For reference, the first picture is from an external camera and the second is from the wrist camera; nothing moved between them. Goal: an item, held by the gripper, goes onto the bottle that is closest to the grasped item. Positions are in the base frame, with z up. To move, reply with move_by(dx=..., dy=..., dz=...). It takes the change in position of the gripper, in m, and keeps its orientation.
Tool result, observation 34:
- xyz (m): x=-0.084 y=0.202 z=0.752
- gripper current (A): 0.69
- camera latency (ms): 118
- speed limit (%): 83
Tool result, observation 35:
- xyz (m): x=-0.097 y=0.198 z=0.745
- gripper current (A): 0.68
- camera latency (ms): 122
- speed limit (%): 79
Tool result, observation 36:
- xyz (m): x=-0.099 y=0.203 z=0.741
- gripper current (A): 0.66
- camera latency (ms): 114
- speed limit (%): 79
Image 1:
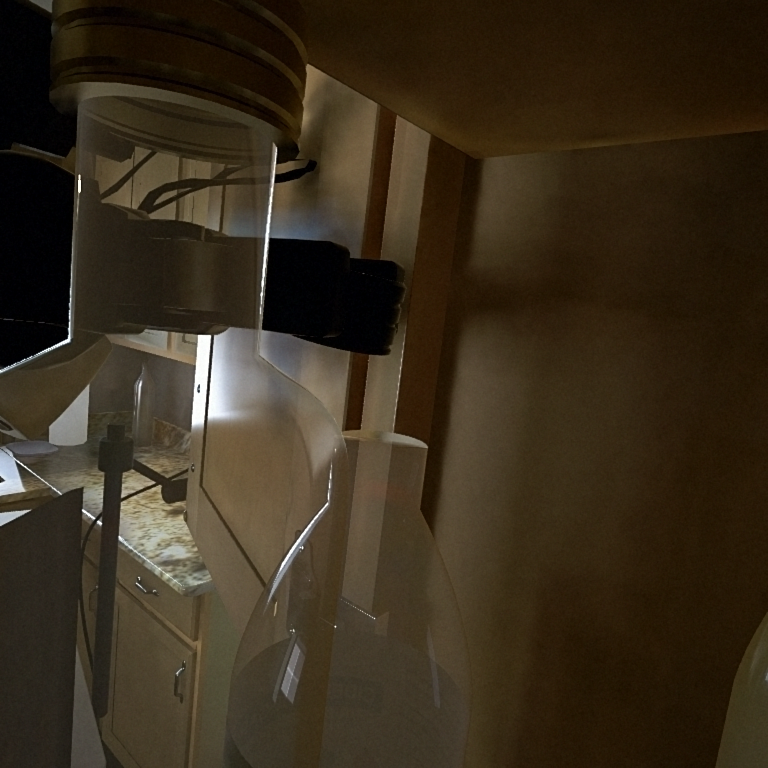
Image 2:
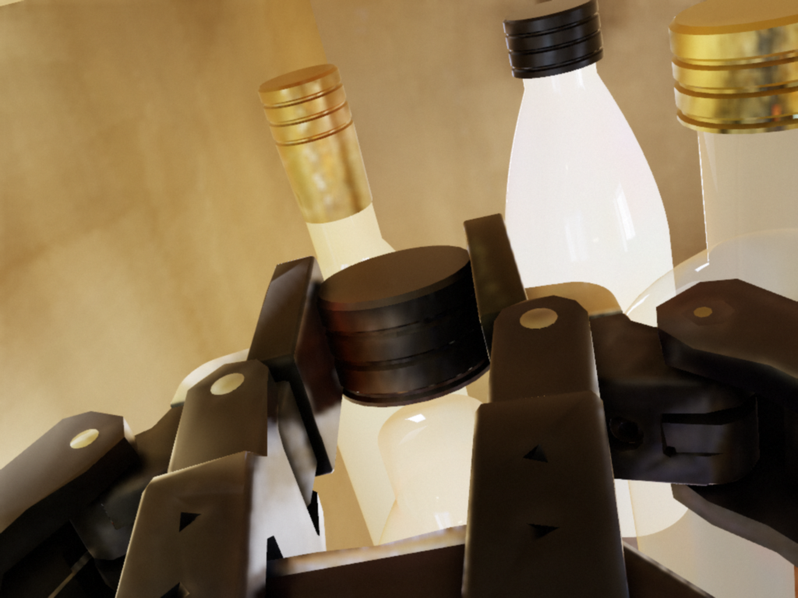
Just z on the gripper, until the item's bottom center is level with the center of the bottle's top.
move_by(dx=0.000, dy=0.000, dz=-0.025)

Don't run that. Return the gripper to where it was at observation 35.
move_by(dx=0.002, dy=-0.005, dz=0.004)
